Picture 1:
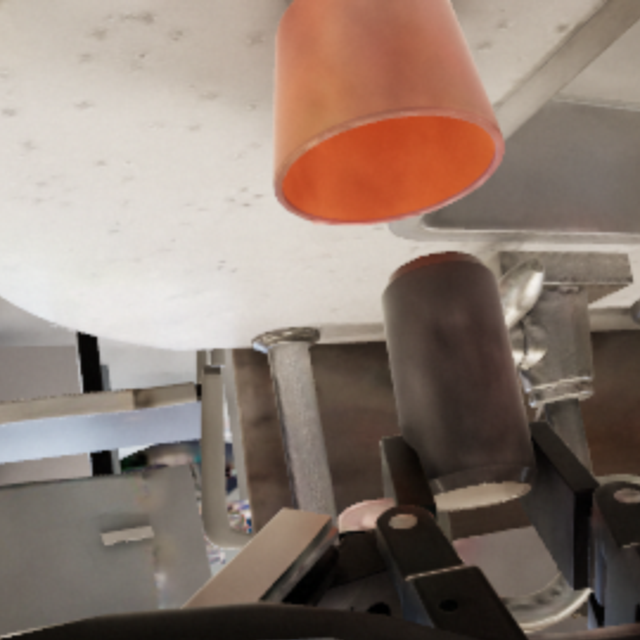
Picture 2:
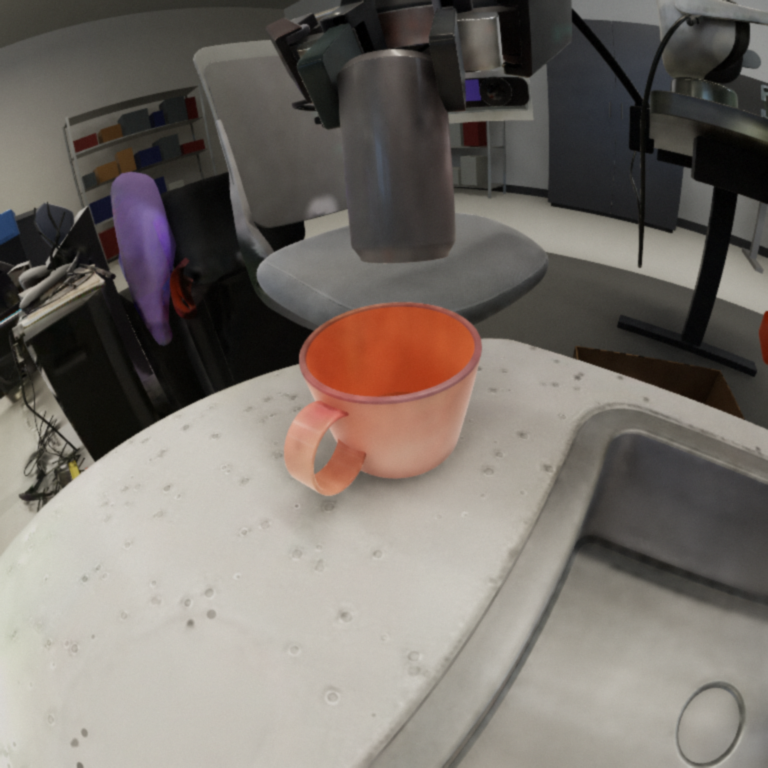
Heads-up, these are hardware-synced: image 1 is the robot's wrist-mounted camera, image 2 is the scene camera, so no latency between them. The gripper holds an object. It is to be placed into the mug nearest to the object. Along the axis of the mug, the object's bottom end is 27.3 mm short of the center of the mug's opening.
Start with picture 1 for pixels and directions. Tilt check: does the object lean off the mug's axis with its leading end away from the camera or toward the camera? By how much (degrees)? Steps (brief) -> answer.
If it were straight, the object would be seen about 73° from end-on
It's seen about 61° from end-on
Its tail end leans 73 - 61 = 12° toward the camera, so its leading end points away from the camera
So: away, 12 degrees
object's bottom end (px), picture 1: (435, 278)
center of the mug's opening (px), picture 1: (388, 177)
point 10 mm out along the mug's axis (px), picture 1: (395, 215)
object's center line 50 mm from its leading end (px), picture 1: (472, 476)
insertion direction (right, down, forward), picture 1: [-0.16, -0.98, 0.13]
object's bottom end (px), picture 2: (404, 256)
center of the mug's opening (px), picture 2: (389, 341)
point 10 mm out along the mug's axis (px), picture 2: (385, 312)
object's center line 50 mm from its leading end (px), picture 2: (390, 80)
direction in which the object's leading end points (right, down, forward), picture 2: [0.08, 0.89, 0.44]
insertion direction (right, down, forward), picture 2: [0.10, 0.79, 0.61]
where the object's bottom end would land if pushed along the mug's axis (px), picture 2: (411, 341)
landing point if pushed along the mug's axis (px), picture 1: (416, 173)
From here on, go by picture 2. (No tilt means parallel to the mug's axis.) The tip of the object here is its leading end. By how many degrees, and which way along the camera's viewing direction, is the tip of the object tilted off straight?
11° toward the camera
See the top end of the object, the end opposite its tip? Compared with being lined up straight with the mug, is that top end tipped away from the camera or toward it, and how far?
Away from the camera, 11 degrees.
